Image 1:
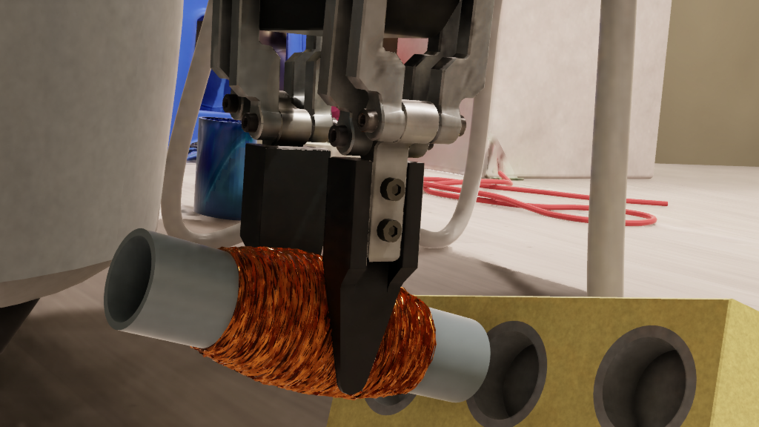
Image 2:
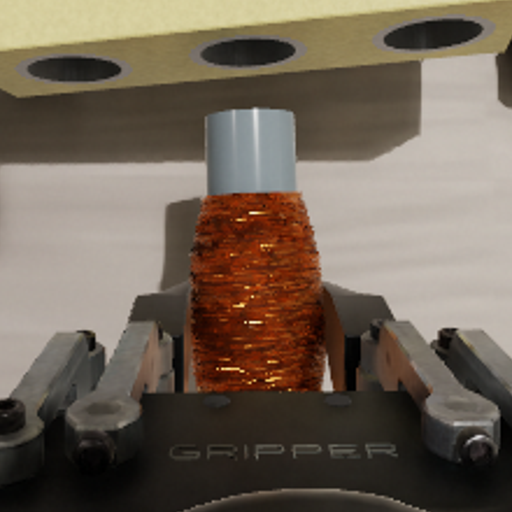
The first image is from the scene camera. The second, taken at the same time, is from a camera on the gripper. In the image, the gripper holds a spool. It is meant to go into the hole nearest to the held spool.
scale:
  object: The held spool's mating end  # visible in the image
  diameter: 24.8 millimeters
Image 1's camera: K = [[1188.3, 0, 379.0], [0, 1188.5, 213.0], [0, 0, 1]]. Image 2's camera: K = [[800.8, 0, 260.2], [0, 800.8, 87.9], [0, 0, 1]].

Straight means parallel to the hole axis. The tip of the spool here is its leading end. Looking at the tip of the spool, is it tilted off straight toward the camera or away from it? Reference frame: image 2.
Toward
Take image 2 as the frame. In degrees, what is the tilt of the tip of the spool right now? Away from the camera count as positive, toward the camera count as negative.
-4°
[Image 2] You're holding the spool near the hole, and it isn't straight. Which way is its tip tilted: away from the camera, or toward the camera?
toward
